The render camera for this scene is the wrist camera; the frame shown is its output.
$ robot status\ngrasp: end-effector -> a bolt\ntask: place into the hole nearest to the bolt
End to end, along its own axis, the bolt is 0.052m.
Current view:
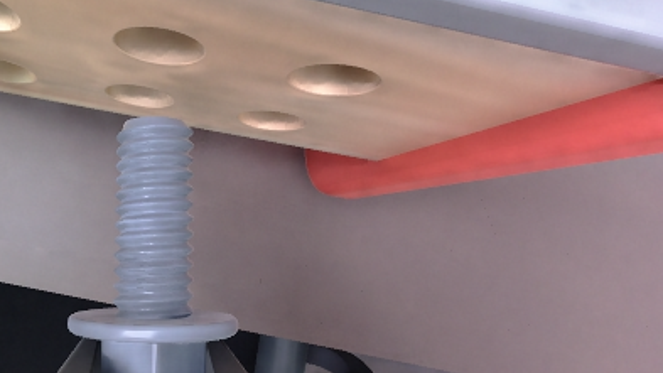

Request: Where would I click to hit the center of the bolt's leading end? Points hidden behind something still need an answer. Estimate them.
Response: (157,124)
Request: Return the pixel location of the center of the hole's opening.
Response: (158,46)
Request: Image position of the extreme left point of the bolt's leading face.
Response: (122,123)
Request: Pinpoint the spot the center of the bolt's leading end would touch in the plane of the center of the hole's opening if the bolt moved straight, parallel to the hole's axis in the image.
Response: (166,70)
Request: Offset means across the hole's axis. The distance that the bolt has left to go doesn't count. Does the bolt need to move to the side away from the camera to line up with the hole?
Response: No
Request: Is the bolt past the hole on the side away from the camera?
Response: Yes
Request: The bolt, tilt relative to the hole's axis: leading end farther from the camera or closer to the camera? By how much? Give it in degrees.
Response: 0.4 deg farther
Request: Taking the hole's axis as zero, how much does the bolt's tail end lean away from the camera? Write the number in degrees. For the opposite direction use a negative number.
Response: -0.4
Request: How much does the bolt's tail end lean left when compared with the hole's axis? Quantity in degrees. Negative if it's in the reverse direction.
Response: -8.1
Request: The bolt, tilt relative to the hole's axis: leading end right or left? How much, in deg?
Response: 8.1 deg left
